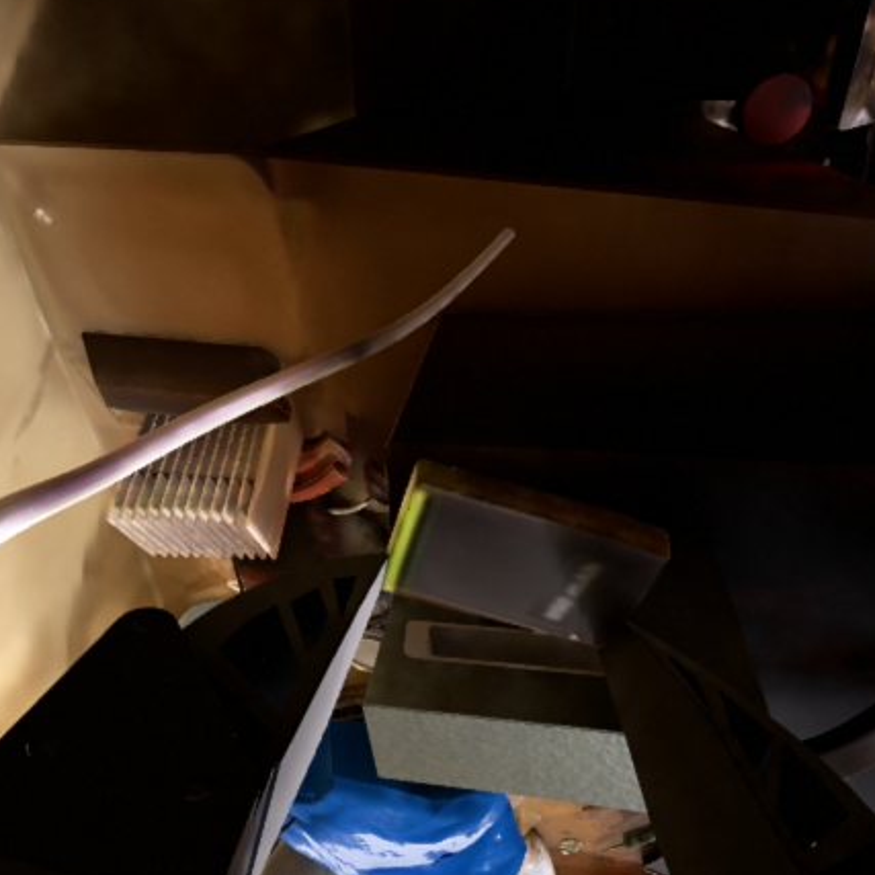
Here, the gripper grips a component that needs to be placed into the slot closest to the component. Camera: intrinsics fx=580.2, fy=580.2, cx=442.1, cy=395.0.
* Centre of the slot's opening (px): (529, 649)
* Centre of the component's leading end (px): (494, 611)
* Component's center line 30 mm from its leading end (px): (527, 528)
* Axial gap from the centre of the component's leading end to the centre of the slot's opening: 34.4 mm
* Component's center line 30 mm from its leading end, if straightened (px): (491, 518)
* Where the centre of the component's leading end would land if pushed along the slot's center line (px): (497, 697)
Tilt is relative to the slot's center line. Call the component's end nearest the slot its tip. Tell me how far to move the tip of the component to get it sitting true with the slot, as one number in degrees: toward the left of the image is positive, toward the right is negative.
-15°
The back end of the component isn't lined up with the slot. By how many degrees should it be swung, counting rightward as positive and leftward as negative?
-15°
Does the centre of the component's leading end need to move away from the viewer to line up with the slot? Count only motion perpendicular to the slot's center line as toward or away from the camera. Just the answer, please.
Yes
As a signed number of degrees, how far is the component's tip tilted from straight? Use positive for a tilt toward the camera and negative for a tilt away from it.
-4°
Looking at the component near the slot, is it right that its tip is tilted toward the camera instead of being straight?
No
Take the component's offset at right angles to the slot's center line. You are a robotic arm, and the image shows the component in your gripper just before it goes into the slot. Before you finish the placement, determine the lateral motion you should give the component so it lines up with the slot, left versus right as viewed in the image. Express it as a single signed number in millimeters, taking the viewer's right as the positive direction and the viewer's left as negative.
+9.1 mm
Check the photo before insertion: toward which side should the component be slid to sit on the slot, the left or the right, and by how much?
The right, 9.1 mm
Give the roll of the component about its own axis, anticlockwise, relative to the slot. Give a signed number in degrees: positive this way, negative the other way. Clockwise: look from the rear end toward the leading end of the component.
1
